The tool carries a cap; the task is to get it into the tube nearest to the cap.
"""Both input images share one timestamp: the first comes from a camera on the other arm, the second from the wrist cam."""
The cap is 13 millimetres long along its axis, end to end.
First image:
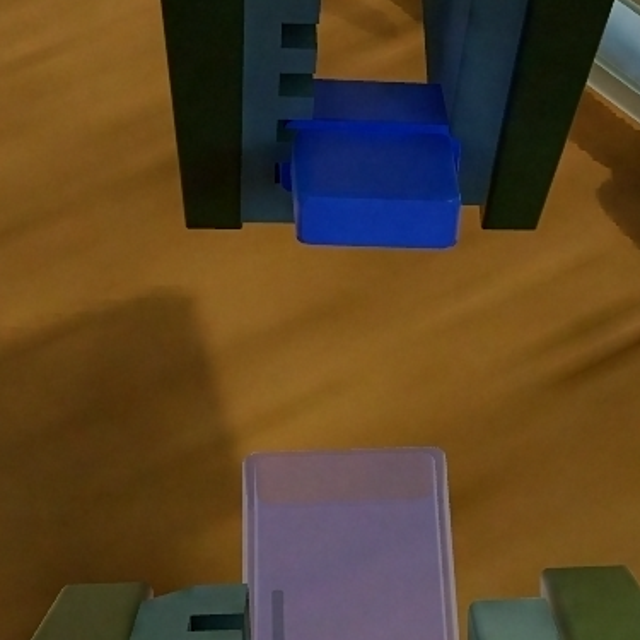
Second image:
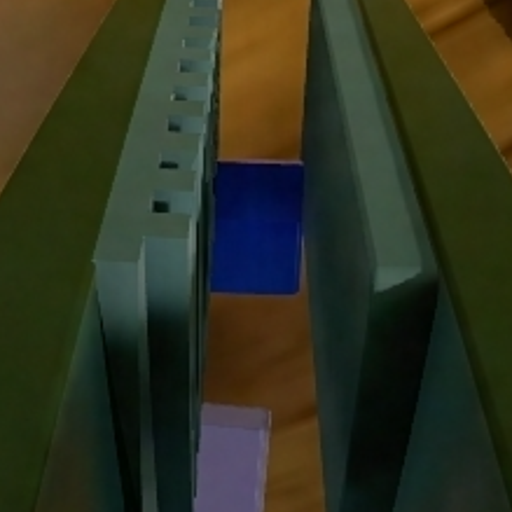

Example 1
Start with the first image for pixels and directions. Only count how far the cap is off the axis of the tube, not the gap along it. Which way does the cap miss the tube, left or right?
right

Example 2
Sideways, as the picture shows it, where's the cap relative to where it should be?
Too far right

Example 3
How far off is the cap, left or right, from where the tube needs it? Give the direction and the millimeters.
2 mm right

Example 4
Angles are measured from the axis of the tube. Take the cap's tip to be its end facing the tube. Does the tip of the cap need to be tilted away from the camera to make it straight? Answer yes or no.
yes

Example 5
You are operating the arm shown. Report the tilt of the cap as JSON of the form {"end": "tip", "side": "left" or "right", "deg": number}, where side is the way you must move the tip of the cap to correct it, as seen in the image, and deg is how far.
{"end": "tip", "side": "left", "deg": 2}

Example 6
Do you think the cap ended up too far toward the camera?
Yes
